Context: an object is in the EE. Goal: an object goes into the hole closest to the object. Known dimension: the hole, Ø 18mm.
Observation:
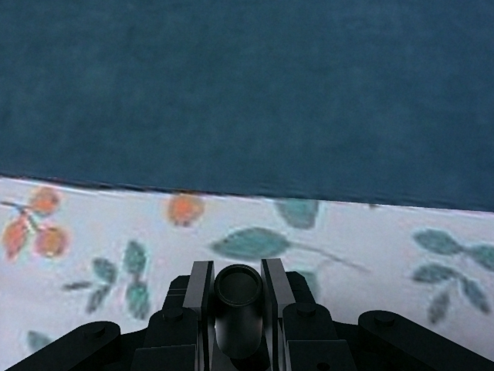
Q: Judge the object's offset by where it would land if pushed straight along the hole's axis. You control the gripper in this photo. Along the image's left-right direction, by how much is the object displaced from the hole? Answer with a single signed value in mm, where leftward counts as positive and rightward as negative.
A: +5.3 mm

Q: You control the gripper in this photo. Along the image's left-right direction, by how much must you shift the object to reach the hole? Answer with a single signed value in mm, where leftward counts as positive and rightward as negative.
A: -5.3 mm

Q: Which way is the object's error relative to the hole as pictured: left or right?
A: Left

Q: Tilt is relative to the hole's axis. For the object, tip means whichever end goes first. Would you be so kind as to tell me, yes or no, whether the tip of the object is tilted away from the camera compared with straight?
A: Yes

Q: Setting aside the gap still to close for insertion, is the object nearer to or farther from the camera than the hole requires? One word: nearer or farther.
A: farther
